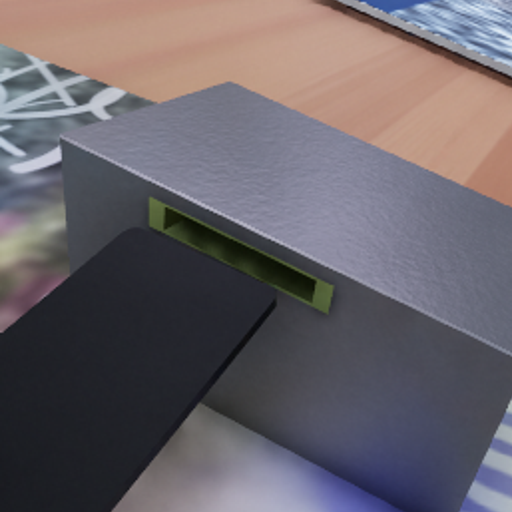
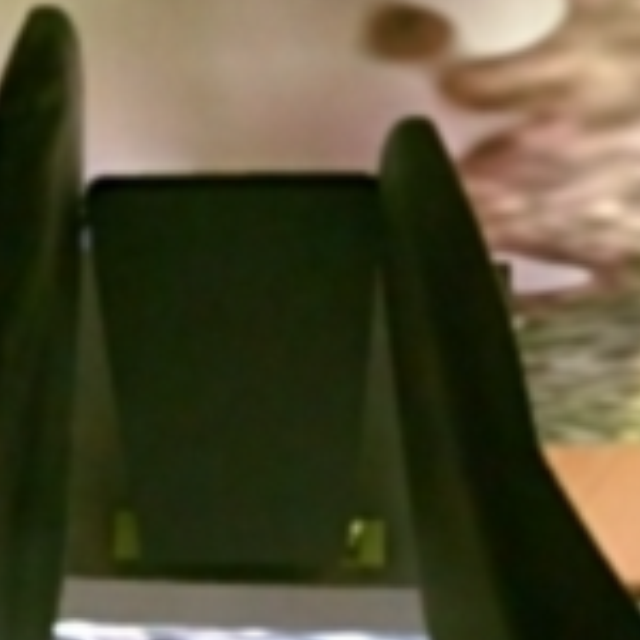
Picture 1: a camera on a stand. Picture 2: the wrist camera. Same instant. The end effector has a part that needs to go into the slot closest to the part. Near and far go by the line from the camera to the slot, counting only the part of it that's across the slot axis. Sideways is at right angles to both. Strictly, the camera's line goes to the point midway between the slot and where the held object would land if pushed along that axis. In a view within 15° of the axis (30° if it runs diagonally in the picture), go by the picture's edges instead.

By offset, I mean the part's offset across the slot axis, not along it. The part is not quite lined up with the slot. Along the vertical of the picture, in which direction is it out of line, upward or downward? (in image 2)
Downward

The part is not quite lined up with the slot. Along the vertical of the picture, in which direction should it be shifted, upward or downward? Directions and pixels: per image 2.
Upward

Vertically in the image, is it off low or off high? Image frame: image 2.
Low

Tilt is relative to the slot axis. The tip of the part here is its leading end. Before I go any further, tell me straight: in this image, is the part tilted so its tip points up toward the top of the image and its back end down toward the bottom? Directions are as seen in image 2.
No

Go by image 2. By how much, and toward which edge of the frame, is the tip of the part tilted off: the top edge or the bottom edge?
17° toward the bottom edge

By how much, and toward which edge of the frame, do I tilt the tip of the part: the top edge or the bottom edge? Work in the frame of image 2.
17° toward the top edge

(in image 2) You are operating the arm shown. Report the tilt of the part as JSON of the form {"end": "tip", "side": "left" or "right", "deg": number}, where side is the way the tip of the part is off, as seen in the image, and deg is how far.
{"end": "tip", "side": "right", "deg": 2}

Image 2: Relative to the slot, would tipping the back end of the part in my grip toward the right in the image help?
Yes

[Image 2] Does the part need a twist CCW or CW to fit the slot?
It needs a 2° twist CW.

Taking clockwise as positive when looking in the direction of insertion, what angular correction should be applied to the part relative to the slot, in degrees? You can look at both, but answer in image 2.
2°
